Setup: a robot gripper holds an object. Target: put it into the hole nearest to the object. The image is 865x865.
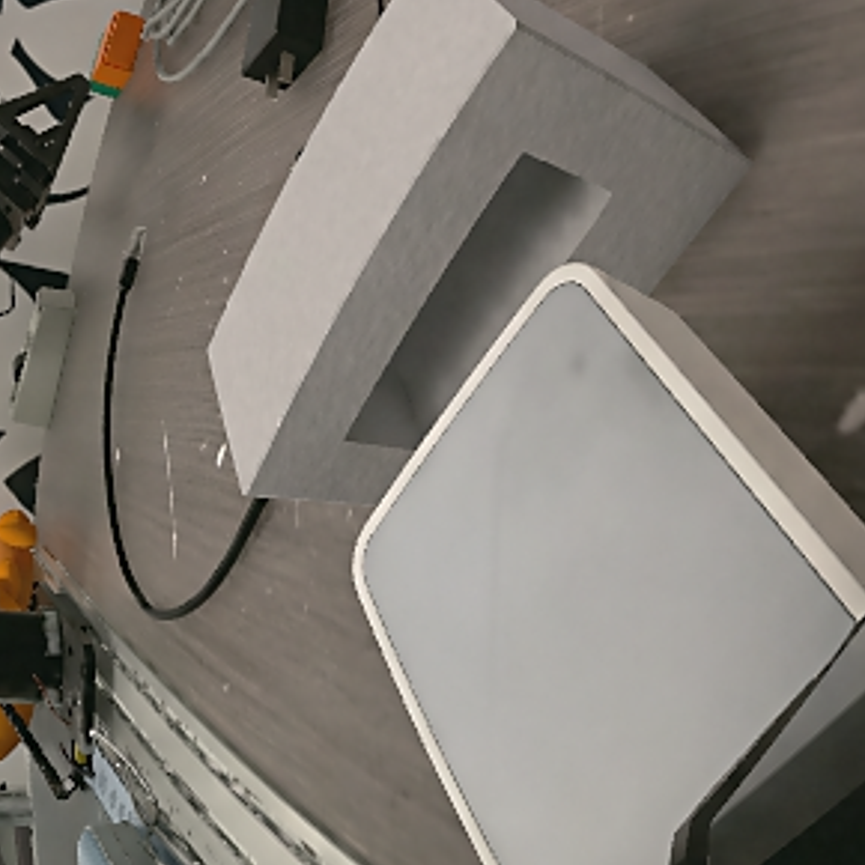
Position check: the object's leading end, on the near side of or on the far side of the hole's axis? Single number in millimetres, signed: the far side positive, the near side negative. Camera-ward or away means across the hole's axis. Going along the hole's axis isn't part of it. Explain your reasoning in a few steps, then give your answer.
Leading end at (490, 426), hole at (470, 319)
Gap along the axis ≈ 31.5 mm
Pushed straight in, it lands at (430, 313)
Its miss has a component of 25.4 px to the near side
Scale that way ≈ 3.65 px/mm
Offset = 25.4 / 3.65 = 7.0 mm
=> -7.0
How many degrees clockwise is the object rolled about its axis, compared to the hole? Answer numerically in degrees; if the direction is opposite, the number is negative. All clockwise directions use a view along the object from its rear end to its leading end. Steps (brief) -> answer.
Across its leading end, its midline runs from (398, 551) to (601, 283)
Matched to the hole, that would run from (412, 552) to (588, 277)
So it's rolled about 6° clockwise
=> 6
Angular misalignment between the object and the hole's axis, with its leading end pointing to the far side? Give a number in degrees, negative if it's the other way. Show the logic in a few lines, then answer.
Leading end at (490, 426)
50 mm back along its center line: (634, 659)
If it were straight, that would be at (631, 671)
The difference has a component of 7.3 px to the near side
At about 2.47 px/mm, that's 7.3 / 2.47 = 3.0 mm
Its rear end leans asin(3.0 / 50) = 3° that way, so its leading end points to the far side
=> 3
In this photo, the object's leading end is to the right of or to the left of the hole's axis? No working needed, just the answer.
left
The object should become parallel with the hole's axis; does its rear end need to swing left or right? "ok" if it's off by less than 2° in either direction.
ok
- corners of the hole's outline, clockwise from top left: (522, 151), (615, 193), (435, 453), (342, 441)
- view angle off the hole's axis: 45°
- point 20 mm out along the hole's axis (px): (509, 386)
